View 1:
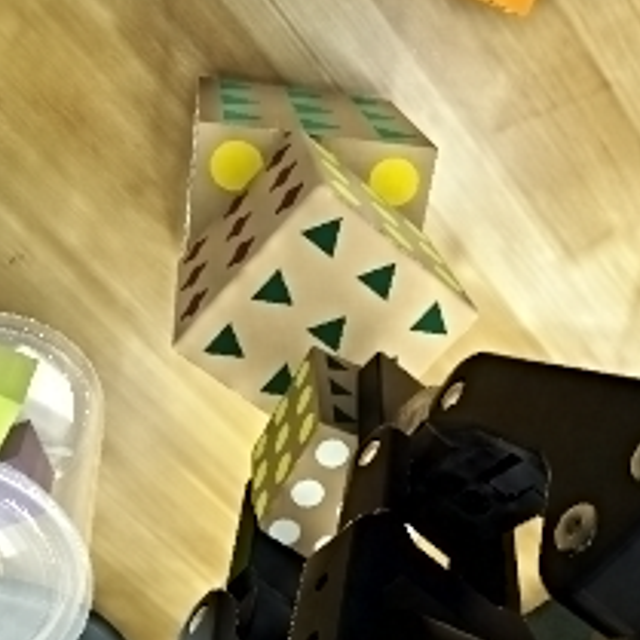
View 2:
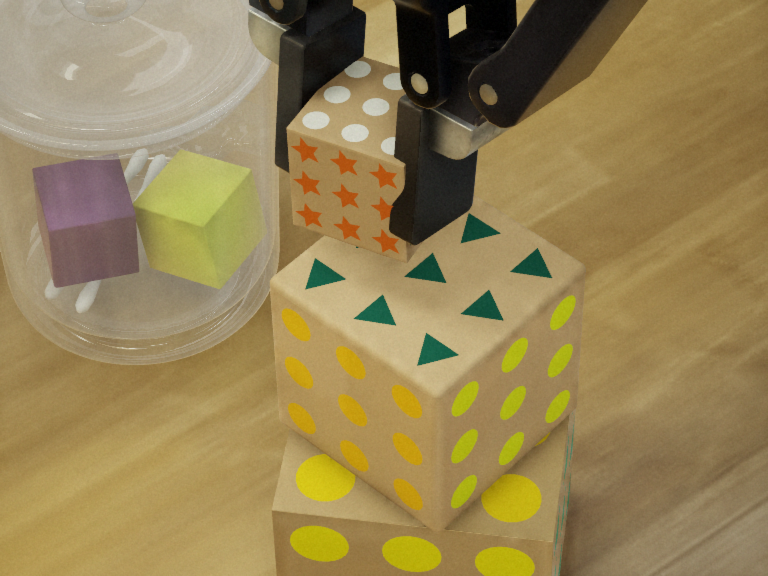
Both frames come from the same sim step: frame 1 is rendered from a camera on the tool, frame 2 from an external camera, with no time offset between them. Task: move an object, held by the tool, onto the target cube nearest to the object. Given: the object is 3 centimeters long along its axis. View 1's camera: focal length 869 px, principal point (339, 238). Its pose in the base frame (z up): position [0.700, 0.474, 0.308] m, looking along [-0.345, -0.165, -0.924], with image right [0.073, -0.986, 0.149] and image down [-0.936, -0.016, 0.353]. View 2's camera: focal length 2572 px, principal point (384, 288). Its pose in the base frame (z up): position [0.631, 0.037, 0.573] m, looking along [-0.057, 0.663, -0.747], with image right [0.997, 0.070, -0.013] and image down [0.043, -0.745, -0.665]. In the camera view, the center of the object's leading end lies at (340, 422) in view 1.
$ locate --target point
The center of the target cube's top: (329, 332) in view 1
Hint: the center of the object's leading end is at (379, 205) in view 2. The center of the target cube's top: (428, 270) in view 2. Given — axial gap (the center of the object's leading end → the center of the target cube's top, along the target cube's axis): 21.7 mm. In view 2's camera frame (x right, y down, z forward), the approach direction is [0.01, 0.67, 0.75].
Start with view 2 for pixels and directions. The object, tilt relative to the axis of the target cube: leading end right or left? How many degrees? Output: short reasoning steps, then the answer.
Leading end at (379, 205)
20 mm back along its center line: (376, 139)
If it were straight, that would be at (377, 144)
The difference has a component of 1.2 px left
At about 4.47 px/mm, that's 1.2 / 4.47 = 0.3 mm
Its back end leans asin(0.3 / 20) = 1° that way, so its leading end points right
=> Right, 1 degree
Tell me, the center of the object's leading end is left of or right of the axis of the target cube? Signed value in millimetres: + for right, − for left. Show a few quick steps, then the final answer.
Leading end at (379, 205), target cube at (428, 270)
Gap along the axis ≈ 21.7 mm
Pushed straight on, it lands at (380, 269)
Its miss has a component of 47.5 px left
Scale that way ≈ 4.25 px/mm
Offset = 47.5 / 4.25 = 11.2 mm
=> -11.2
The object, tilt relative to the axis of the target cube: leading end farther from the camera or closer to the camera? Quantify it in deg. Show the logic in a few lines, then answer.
If it were straight, the object would be seen about 44° from end-on
It's seen about 47° from end-on
Its back end leans 47 - 44 = 3° farther from the camera, so its leading end points closer to the camera
=> Closer, 3 degrees
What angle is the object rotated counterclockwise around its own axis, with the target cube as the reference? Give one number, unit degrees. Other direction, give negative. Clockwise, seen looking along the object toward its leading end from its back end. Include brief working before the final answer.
Across its leading end, its midline runs from (322, 186) to (436, 224)
Matched to the target cube, that would run from (332, 177) to (427, 234)
So it's rolled about 15° counterclockwise
=> 15
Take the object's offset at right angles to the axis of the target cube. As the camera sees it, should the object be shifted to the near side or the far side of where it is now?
the near side
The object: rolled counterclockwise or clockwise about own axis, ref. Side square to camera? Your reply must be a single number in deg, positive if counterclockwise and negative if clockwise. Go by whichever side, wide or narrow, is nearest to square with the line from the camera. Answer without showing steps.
-29
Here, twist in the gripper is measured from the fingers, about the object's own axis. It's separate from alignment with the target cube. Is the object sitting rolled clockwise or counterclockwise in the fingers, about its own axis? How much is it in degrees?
Counterclockwise, 14 degrees
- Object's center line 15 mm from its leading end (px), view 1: (347, 464)
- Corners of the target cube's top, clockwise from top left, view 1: (322, 181), (482, 316), (336, 465), (169, 350)
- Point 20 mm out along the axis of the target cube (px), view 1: (342, 374)
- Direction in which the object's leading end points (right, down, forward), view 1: [-0.08, -0.37, 0.93]
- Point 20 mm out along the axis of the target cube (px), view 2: (428, 212)
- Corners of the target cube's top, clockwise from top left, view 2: (267, 277), (419, 156), (588, 263), (437, 395)
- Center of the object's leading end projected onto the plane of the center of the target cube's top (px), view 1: (327, 374)
